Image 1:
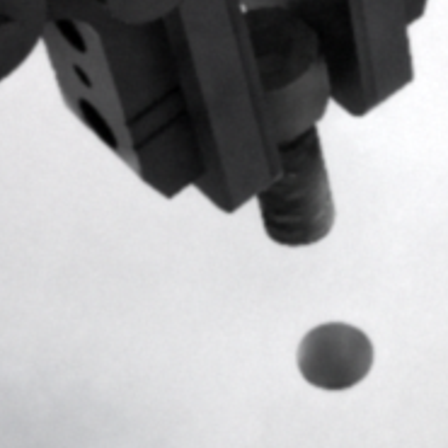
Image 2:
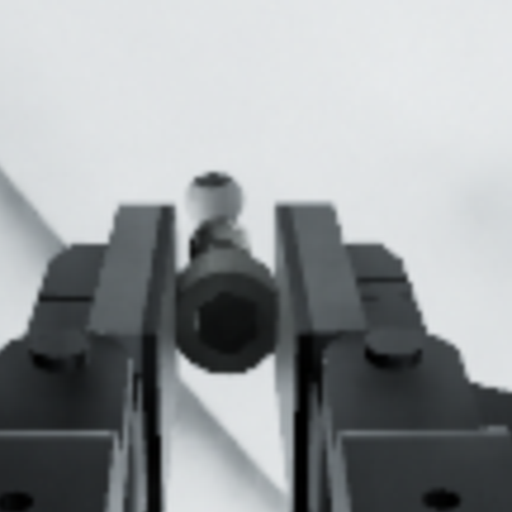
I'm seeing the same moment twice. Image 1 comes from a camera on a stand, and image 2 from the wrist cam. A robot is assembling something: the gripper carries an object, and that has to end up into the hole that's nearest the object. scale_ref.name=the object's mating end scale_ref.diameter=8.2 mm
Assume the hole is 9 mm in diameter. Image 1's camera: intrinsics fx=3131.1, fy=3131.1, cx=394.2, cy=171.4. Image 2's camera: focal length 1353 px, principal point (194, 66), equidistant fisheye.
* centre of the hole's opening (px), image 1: (334, 355)
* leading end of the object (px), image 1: (300, 221)
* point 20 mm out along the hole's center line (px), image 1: (327, 264)
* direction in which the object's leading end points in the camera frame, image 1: [0.13, 0.65, 0.75]
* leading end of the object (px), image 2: (219, 245)
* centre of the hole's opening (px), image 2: (213, 200)
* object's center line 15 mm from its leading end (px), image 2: (223, 284)
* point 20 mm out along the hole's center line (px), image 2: (217, 265)
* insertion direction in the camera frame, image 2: [-0.02, -0.34, 0.94]
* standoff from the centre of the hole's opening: 23.4 mm
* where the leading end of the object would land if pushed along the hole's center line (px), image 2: (214, 172)
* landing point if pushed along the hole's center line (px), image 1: (310, 329)

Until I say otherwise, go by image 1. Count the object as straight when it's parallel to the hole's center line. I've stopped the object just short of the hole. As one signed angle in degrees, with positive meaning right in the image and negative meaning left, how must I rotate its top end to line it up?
5°

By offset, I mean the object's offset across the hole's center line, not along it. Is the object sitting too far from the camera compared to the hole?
Yes

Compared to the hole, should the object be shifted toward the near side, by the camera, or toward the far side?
Toward the near side, 3.9 mm.

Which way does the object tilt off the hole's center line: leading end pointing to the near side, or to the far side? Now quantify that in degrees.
near side, 8°

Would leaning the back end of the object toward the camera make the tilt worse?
No

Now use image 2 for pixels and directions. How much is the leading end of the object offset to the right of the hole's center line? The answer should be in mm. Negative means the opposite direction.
+0.5
